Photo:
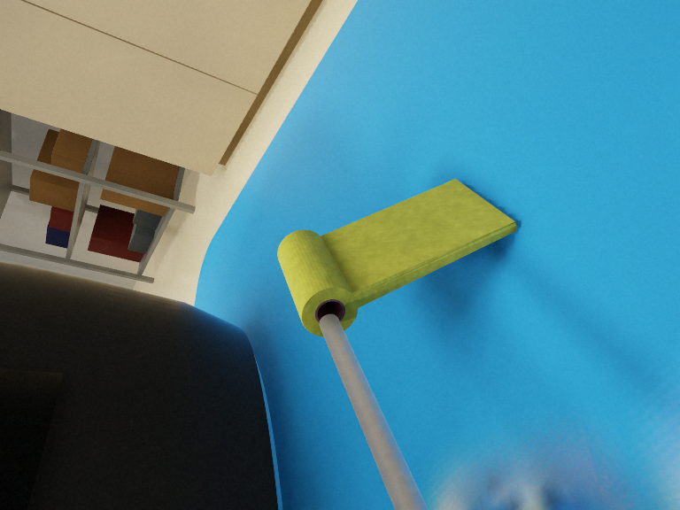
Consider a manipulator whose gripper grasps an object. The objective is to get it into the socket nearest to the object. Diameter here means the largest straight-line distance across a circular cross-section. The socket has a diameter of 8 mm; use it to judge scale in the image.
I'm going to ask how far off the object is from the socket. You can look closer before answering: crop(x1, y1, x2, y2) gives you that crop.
crop(260, 290, 380, 410)
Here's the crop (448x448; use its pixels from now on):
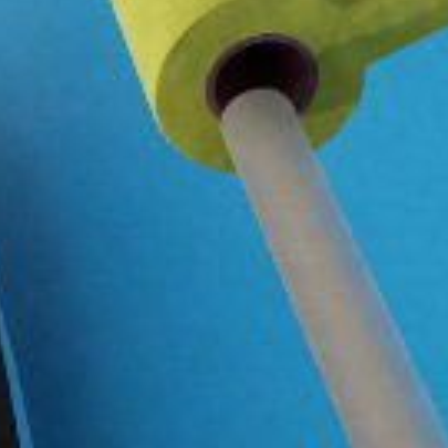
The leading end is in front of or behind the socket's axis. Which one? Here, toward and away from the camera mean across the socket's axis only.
behind
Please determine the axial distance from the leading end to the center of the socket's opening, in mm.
1.4
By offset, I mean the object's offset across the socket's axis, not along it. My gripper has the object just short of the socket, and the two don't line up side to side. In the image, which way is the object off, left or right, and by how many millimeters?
Left, 1.6 mm
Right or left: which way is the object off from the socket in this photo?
It's off to the left.
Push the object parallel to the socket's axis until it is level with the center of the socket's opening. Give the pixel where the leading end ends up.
[251, 107]
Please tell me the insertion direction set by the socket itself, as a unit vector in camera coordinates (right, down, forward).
[-0.28, -0.46, 0.84]
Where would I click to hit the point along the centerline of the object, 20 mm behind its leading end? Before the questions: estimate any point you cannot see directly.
[327, 280]
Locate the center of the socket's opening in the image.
[262, 83]
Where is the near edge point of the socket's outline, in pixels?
[245, 46]
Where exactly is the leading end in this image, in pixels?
[255, 117]
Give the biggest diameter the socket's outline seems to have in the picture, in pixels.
99
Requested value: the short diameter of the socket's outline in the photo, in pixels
81
